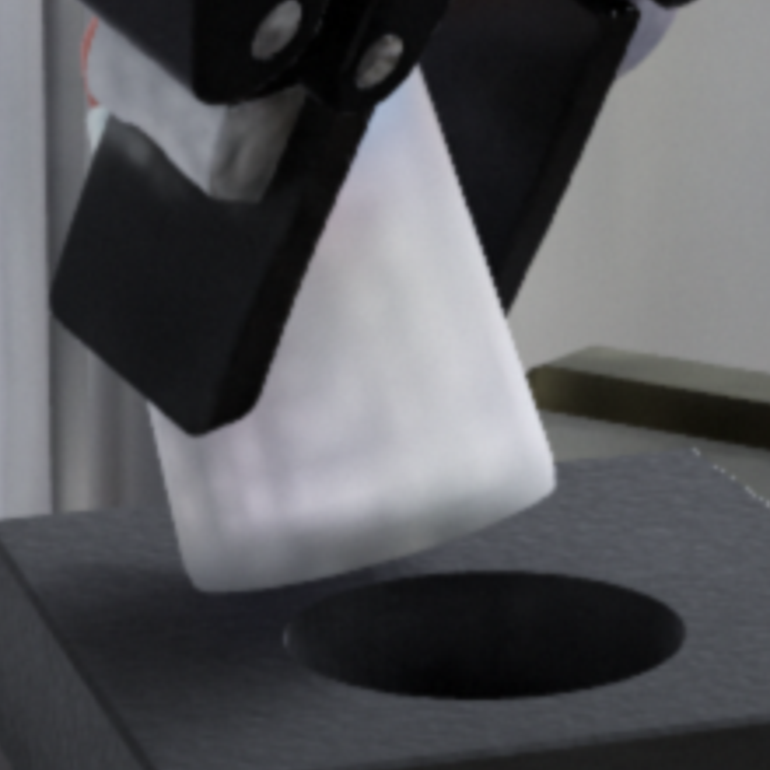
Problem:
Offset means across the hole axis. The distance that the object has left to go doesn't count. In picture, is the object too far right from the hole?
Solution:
No
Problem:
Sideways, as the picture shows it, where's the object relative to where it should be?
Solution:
Too far left
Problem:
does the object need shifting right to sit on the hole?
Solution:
yes
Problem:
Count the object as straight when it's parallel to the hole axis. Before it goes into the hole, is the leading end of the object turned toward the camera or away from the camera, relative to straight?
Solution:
toward
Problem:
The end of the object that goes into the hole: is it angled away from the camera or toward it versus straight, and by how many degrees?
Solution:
Toward the camera, 8.2°
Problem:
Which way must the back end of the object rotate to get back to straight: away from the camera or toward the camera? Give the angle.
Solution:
Toward the camera, 8.2°
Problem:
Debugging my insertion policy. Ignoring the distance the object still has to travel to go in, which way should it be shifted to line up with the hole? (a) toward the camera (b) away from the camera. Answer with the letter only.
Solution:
a
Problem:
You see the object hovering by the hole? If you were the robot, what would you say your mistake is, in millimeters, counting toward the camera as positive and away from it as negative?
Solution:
-8.8 mm
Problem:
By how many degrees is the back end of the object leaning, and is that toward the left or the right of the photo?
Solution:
14.4°, toward the left.
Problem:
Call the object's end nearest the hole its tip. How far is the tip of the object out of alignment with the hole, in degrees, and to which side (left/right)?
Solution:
14.4 degrees, right
